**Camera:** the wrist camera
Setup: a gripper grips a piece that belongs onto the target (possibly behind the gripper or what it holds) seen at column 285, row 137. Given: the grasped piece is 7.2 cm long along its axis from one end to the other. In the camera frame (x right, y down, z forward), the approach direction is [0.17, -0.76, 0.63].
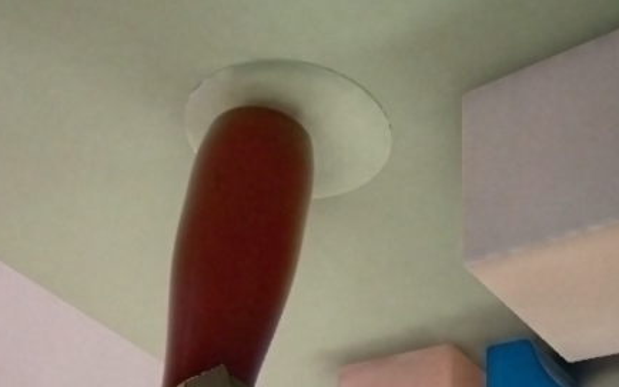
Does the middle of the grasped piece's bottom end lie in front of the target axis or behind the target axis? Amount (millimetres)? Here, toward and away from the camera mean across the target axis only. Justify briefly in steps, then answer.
Leading end at (260, 140), target at (285, 137)
Gap along the axis ≈ 3.1 mm
Pushed straight on, it lands at (263, 125)
Its miss has a component of 7.0 px toward the viewer
Scale that way ≈ 4.01 px/mm
Offset = 7.0 / 4.01 = 1.7 mm
So: In front, 1.7 mm

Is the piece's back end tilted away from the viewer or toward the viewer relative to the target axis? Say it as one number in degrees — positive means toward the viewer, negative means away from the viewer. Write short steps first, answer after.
If it were straight, the piece would be seen about 50° from end-on
It's seen about 49° from end-on
Its back end leans 50 - 49 = 1° toward the viewer, so its leading end points away from the viewer
So: 1

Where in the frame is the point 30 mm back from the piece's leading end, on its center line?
(225, 302)

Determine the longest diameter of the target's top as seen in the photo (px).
209 px

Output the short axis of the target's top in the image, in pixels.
136 px

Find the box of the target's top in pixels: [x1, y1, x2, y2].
[183, 61, 391, 200]

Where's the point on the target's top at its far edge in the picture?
(273, 197)

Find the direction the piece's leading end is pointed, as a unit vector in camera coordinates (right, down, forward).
[0.18, -0.74, 0.65]

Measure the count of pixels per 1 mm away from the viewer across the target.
4.0

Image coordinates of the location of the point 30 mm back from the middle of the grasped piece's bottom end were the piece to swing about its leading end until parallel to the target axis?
(228, 305)

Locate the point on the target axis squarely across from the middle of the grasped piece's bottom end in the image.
(283, 151)

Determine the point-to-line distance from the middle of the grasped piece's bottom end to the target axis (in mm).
4.2 mm
